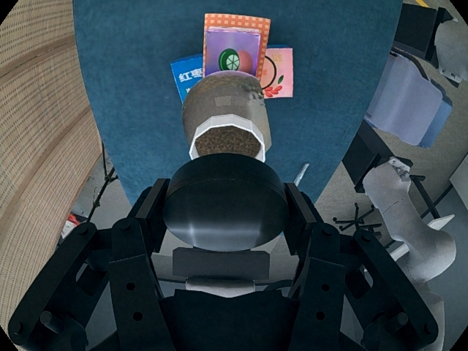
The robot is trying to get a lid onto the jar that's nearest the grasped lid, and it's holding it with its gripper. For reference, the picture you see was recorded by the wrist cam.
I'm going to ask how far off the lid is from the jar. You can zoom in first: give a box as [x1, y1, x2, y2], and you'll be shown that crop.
[170, 50, 370, 250]
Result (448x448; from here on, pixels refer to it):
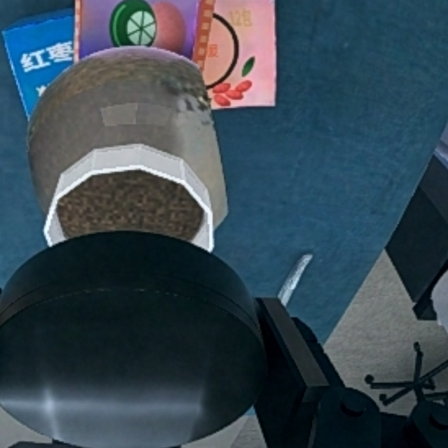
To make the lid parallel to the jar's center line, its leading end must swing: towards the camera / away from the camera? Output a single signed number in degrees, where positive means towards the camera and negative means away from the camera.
4
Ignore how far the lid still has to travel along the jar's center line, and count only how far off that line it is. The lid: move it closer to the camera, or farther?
Farther
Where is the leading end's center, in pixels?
(125, 335)
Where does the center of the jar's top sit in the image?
(129, 239)
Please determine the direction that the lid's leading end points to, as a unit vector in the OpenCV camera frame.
[-0.02, -0.67, 0.74]
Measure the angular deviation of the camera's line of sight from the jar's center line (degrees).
41°
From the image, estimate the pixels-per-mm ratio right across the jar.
3.0
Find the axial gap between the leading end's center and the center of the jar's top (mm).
46 mm
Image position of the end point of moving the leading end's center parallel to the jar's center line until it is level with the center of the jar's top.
(129, 220)
